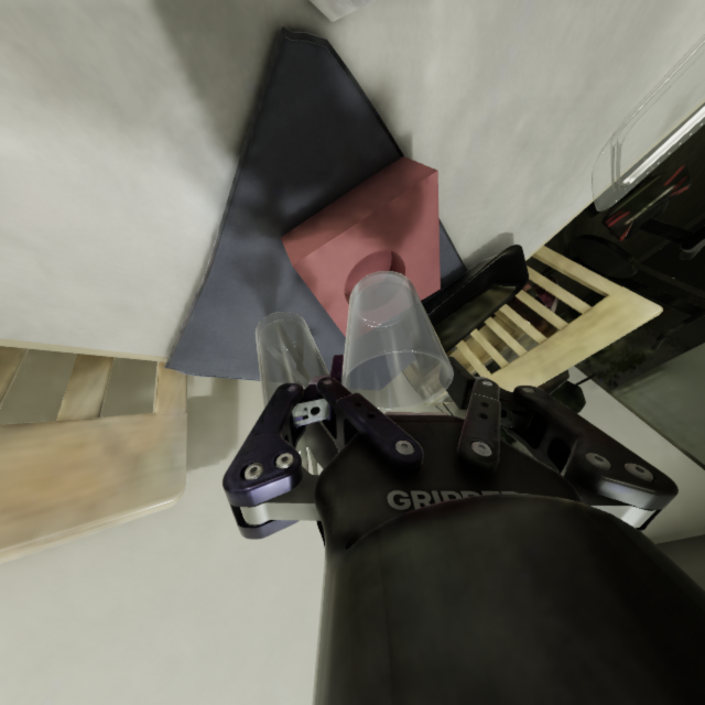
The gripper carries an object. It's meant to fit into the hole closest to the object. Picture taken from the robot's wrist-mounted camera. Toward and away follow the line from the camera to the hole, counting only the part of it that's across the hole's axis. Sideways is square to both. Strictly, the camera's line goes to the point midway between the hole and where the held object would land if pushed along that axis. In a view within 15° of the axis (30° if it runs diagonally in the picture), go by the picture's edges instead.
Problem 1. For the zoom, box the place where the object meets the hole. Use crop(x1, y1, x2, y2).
crop(300, 230, 490, 420)
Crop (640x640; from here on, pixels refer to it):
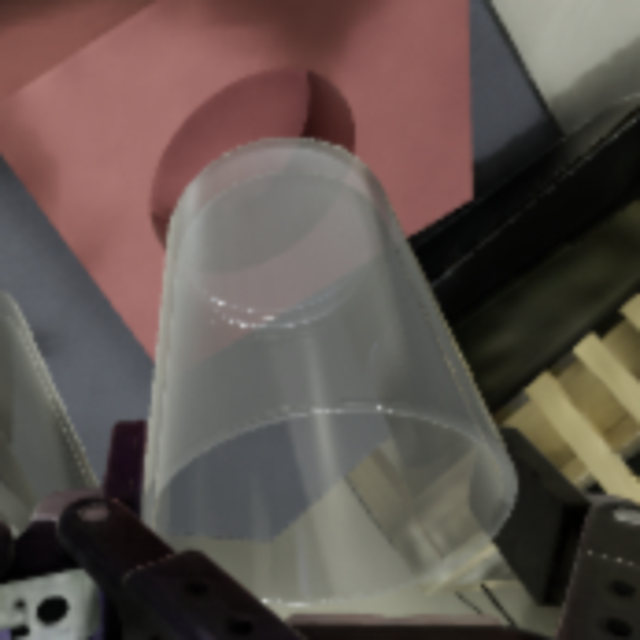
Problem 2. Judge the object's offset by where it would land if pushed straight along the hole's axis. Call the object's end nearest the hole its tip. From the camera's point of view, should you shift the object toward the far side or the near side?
The near side
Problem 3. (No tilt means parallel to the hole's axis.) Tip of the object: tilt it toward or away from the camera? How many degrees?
Toward, 15°
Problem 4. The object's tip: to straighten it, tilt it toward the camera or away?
Toward, by 15°.
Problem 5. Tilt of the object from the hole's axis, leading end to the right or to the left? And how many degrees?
16 degrees right
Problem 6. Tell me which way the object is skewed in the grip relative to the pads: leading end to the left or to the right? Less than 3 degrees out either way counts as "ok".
ok
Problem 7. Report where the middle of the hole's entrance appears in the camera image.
(255,182)
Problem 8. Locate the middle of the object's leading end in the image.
(276,236)
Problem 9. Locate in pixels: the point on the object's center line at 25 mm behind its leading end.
(286,292)
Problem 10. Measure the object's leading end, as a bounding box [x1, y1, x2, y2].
[169, 134, 386, 316]
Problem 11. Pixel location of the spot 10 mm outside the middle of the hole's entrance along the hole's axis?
(269,200)
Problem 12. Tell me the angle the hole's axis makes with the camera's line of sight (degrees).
44
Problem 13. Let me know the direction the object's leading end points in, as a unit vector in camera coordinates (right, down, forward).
[-0.01, -0.76, 0.64]
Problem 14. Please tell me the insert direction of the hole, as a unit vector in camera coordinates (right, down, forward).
[-0.38, -0.73, 0.57]
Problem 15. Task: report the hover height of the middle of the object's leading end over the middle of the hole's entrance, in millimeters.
19.2
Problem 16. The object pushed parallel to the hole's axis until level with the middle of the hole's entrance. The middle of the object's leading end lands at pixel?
(248,199)
